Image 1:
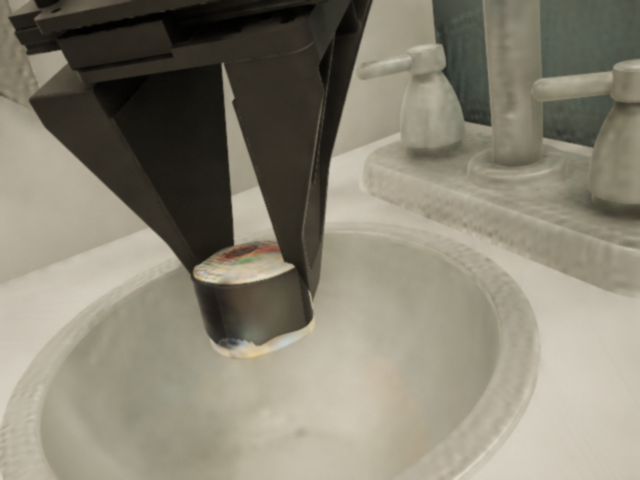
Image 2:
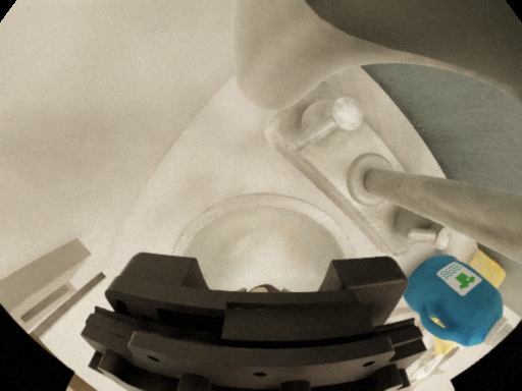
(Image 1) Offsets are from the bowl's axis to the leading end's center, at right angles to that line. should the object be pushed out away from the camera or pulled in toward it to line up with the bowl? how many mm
pushed out away from the camera, 6.8 mm
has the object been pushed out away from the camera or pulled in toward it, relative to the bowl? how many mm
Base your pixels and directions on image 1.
pulled in toward the camera, 6.8 mm
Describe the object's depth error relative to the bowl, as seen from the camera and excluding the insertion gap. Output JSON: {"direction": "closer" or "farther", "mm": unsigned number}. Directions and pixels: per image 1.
{"direction": "closer", "mm": 6.8}
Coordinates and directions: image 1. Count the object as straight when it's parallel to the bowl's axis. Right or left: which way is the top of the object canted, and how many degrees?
Right, 3 degrees
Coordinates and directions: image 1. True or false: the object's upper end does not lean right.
false
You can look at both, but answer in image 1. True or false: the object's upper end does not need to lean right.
true
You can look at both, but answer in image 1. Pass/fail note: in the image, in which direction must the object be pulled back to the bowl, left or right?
Right
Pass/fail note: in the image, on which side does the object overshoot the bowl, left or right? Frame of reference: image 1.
Left
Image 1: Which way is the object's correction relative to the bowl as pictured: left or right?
Right
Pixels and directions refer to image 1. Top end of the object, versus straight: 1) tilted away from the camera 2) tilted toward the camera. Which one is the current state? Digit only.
1
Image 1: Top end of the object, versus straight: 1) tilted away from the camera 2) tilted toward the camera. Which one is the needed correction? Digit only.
2
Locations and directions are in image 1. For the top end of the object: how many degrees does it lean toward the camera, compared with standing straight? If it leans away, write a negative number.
-8°
